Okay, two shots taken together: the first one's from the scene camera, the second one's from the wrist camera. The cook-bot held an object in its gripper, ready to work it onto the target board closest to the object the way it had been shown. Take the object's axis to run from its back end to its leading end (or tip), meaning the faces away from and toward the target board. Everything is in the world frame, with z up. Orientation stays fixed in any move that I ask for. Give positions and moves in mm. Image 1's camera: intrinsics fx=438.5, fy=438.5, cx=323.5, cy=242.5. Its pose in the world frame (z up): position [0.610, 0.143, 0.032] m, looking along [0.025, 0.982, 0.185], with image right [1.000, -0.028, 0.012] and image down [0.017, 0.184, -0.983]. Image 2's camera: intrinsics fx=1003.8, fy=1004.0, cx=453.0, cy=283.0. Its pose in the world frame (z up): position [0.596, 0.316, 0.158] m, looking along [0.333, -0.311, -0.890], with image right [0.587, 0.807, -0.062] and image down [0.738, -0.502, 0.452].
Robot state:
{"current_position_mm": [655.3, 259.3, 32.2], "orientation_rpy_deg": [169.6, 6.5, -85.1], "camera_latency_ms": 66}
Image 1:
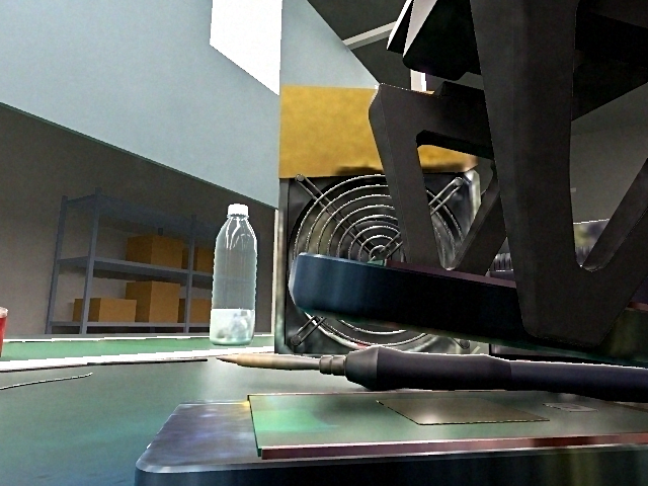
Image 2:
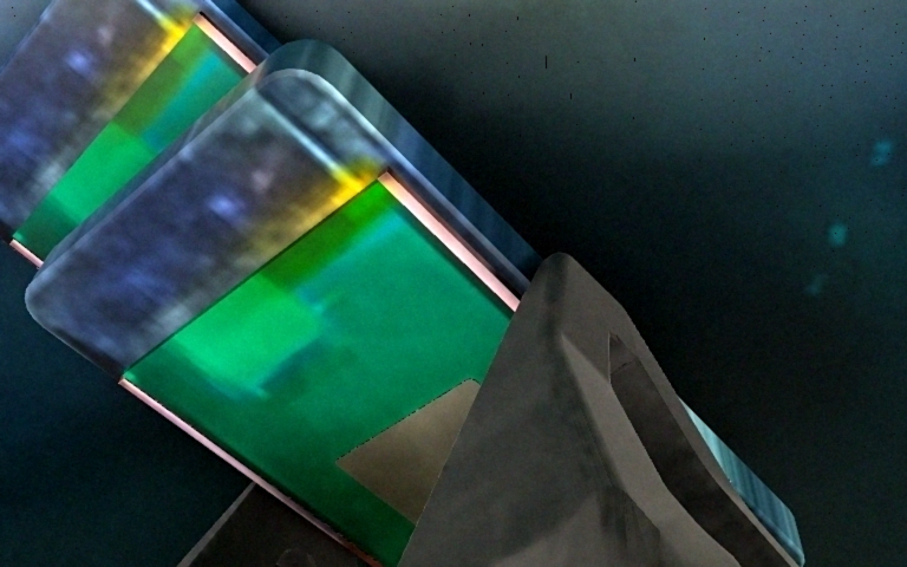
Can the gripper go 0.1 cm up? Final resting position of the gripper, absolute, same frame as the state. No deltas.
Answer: [655.3, 259.3, 33.2]
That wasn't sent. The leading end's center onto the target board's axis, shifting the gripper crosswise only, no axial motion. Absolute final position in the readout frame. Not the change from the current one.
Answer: [636.3, 241.9, 32.2]
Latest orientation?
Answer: [169.6, 6.5, -85.1]
